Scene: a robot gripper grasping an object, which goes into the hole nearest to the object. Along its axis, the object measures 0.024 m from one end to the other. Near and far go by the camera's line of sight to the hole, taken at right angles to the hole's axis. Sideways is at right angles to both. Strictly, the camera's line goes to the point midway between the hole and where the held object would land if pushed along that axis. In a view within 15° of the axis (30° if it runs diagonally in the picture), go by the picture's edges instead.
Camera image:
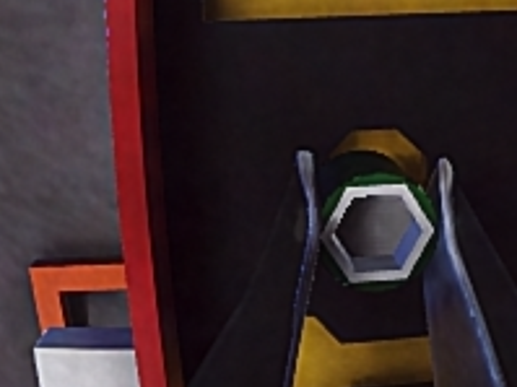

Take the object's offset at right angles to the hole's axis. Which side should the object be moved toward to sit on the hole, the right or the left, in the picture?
right
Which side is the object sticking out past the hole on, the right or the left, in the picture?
left
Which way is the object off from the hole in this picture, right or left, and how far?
Left, 4.9 mm
